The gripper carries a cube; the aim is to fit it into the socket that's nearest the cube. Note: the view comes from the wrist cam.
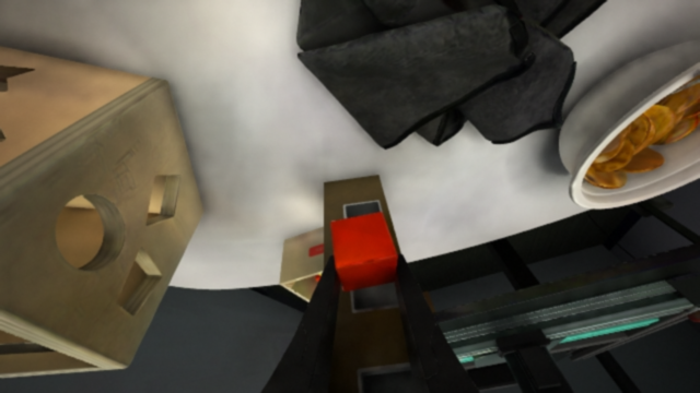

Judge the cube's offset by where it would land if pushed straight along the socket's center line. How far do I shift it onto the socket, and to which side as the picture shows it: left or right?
5 mm to the right
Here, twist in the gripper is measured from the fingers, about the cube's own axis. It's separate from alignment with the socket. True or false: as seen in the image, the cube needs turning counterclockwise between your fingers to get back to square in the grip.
False
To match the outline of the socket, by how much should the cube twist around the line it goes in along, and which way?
Clockwise, 4°.
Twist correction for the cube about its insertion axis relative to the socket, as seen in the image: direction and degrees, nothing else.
clockwise 4°
